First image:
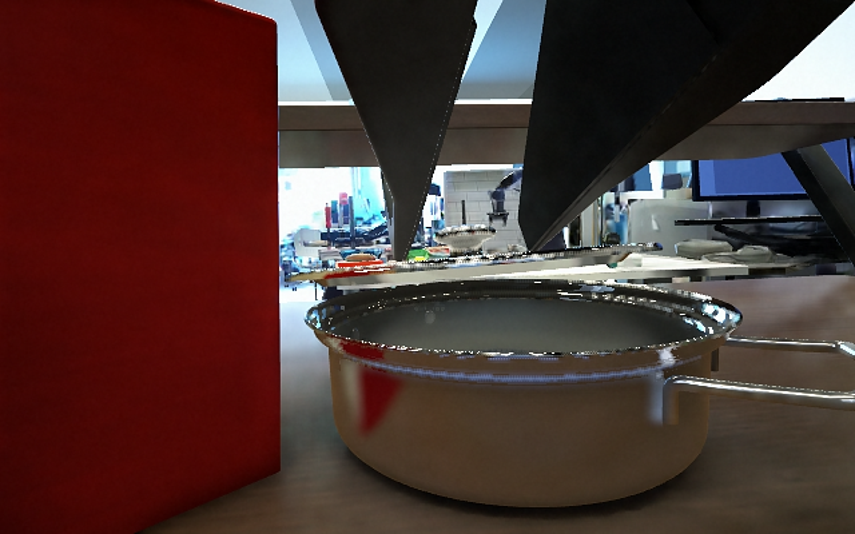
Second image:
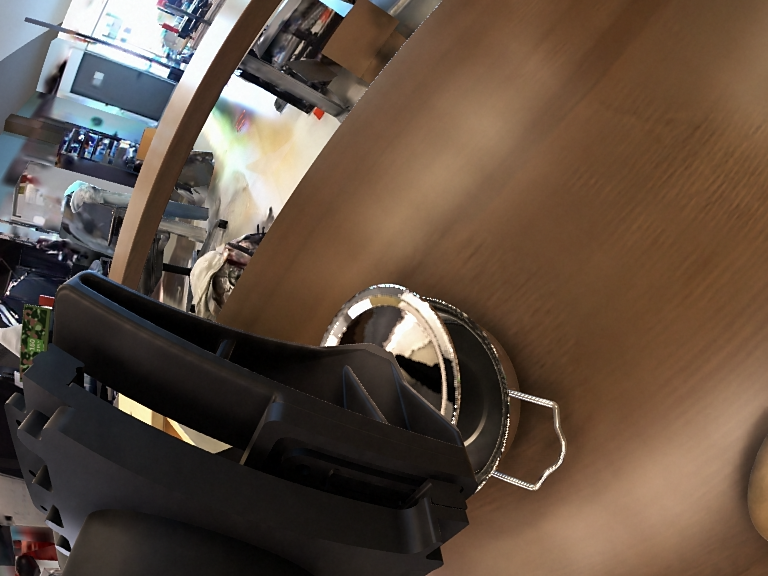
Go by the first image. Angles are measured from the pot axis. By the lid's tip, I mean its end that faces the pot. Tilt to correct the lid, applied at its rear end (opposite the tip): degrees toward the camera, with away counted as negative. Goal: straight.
4°
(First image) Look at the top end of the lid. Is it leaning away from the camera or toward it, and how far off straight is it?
Away from the camera, 4 degrees
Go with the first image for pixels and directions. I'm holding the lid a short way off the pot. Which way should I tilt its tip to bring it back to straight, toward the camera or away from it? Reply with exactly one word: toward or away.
away
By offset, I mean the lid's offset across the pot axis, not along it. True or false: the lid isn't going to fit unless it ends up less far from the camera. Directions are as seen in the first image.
True
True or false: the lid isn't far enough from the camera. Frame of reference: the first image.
False
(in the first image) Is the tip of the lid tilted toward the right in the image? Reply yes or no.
yes
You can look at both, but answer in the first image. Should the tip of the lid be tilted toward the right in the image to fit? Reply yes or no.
no
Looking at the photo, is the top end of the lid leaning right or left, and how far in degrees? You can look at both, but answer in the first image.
Left, 3°
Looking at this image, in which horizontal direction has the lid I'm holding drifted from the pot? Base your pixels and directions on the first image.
To the left.
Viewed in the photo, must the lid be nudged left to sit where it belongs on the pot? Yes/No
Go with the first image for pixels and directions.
No
